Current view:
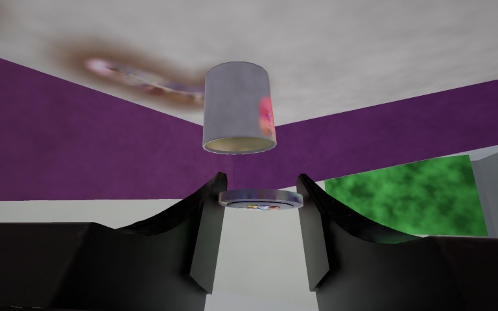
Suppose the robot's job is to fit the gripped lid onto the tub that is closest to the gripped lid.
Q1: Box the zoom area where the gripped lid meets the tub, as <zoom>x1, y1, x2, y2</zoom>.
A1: <zoom>190, 80, 350, 240</zoom>
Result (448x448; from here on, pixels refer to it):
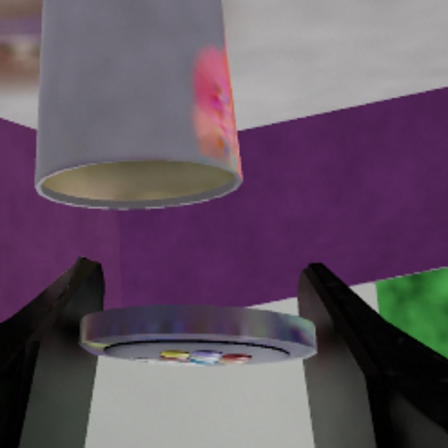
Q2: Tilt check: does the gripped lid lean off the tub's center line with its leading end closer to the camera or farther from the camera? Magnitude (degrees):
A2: farther, 8 degrees
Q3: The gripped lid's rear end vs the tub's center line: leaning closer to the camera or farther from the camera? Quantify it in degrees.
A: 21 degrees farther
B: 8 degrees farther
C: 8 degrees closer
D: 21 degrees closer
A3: C
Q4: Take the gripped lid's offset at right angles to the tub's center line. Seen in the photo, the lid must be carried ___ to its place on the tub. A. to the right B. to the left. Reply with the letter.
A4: B
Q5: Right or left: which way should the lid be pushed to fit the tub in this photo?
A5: It should be pushed to the left.
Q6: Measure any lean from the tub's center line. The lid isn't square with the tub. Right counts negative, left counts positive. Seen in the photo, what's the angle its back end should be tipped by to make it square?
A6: -4°
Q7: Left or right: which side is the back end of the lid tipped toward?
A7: Left
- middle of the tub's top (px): (139, 188)
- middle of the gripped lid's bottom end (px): (196, 327)
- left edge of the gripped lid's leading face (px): (79, 324)
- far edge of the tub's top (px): (142, 202)
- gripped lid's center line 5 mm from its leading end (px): (196, 352)
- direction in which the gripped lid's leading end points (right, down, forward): [0.03, -0.94, 0.33]
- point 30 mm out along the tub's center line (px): (144, 330)
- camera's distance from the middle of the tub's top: 13.9 cm
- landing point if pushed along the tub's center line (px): (188, 186)
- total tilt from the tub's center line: 9 degrees
